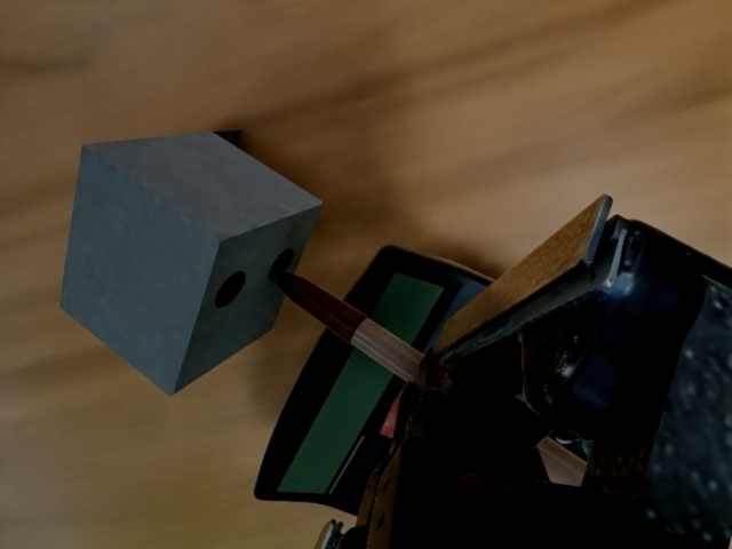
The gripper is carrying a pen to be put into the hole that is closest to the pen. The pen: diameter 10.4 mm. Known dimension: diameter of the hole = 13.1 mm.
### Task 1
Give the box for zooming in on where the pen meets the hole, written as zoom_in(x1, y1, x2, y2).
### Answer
zoom_in(230, 220, 380, 370)
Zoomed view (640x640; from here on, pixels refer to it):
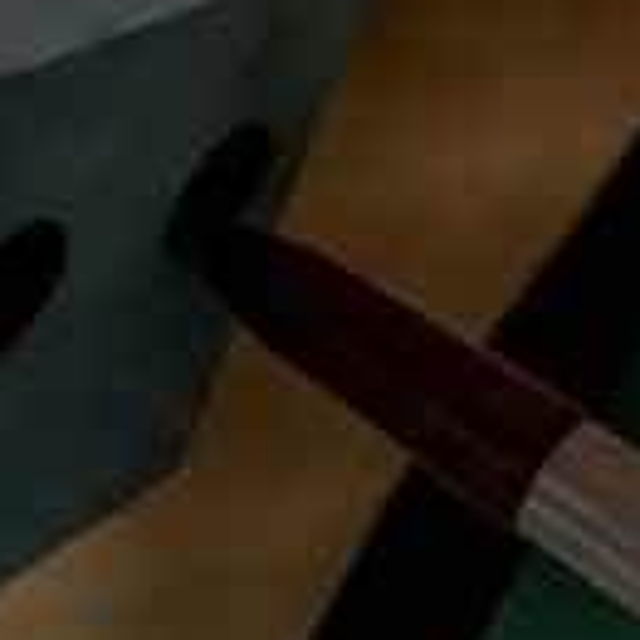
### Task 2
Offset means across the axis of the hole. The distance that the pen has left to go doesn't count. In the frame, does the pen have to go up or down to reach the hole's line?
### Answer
It has to go up in the frame.
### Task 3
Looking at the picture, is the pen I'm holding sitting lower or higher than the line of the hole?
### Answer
lower
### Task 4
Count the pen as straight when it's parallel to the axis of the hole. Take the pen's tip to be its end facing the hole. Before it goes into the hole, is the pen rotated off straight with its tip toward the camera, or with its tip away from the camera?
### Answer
It's rotated with its tip away from the camera.
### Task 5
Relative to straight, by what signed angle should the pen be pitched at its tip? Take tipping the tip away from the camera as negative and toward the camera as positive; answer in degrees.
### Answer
+3°
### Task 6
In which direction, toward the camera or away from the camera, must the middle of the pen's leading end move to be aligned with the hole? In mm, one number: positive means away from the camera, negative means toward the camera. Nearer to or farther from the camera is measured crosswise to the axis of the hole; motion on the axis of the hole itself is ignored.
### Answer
0.3
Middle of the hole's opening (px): (218, 192)
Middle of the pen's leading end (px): (198, 234)
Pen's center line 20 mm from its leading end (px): (401, 372)
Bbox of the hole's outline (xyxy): [163, 120, 271, 261]
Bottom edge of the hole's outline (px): (169, 260)
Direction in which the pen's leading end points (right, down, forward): [-0.81, -0.52, 0.27]
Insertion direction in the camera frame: [-0.81, -0.54, 0.22]
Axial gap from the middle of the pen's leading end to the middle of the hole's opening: 0.8 mm
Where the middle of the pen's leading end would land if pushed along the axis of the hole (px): (190, 229)
